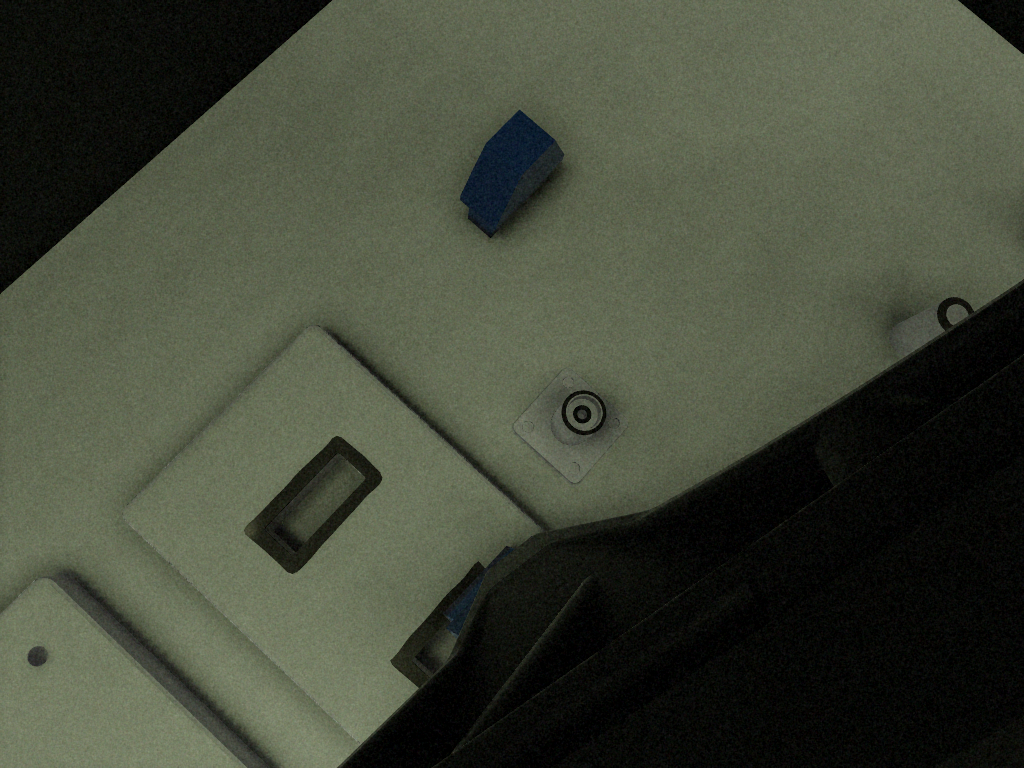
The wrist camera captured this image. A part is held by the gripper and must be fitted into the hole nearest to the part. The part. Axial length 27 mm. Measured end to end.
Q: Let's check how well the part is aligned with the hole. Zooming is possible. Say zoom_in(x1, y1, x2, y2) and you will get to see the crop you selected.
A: zoom_in(350, 430, 680, 760)
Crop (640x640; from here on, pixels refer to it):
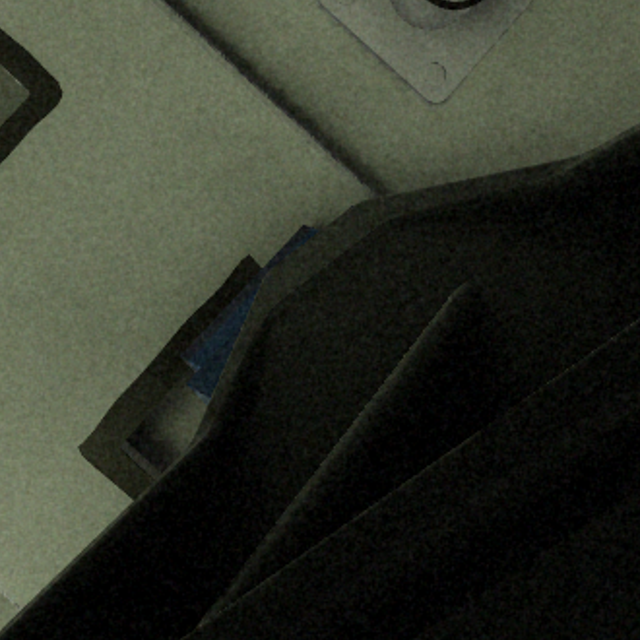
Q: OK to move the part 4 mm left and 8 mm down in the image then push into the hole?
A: Not yet. Swing the part's rear end 18 degrees left and 8 degrees up in the image, pivoting on its leading end. Then make that move, and slide it straight in.
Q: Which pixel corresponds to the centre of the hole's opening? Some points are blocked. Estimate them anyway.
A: (224, 407)
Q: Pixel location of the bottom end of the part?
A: (270, 319)
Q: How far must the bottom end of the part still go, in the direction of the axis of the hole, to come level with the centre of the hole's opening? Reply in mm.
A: Unclear from nearly end-on: probably 0 to 11 mm. A side view would settle it.
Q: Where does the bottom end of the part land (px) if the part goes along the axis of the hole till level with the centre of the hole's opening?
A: (267, 318)
